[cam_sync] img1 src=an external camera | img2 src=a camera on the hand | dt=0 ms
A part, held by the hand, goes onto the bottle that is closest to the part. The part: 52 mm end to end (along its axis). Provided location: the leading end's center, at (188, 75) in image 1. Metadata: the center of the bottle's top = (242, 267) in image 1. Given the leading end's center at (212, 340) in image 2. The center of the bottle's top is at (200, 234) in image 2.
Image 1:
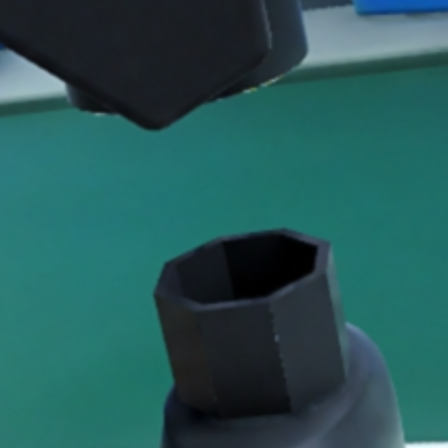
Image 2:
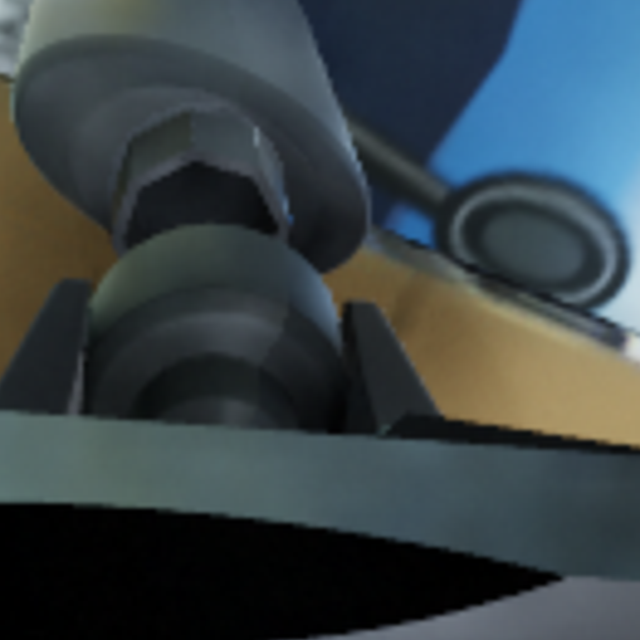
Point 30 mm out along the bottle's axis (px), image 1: (188, 13)
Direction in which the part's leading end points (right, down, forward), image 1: [0.21, 0.92, 0.34]
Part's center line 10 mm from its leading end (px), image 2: (213, 388)
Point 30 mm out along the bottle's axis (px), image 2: (211, 357)
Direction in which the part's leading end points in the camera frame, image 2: [-0.01, -0.51, 0.86]
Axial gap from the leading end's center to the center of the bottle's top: 24 mm
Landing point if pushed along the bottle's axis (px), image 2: (204, 246)
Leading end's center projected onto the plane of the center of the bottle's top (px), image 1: (230, 272)
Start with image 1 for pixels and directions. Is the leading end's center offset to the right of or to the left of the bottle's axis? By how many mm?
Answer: 1 mm left
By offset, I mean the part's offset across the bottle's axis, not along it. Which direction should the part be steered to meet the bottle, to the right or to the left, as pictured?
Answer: It should be steered to the right.
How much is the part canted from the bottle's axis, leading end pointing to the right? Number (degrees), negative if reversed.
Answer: 0.0
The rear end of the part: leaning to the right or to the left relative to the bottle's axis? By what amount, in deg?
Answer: 0.0°
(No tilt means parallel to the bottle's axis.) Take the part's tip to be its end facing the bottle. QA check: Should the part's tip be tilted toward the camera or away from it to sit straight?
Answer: The tip should be tilted 1.8° away from the camera.
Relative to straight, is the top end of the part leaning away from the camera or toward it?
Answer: It leans 1.8 degrees away from the camera.
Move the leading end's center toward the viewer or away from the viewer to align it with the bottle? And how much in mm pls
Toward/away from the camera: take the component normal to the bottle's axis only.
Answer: 1 mm away
